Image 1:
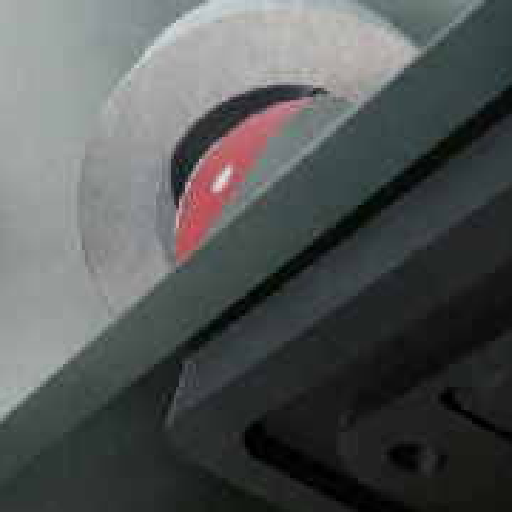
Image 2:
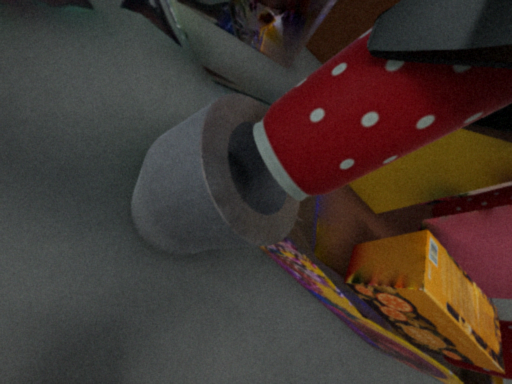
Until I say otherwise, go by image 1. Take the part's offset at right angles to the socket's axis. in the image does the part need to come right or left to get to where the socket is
left
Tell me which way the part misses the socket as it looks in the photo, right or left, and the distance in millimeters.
Right, 1 millimeter
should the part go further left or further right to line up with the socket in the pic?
further left
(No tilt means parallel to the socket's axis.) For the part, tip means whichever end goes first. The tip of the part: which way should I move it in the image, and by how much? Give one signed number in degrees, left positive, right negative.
-17.4°
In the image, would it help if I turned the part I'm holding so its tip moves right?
Yes
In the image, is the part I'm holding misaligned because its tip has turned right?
No
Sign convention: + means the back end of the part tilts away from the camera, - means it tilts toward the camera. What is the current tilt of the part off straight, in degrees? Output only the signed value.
-5.9
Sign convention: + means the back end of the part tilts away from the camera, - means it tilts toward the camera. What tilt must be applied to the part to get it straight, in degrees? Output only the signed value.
+5.9
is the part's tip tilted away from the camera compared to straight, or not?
yes
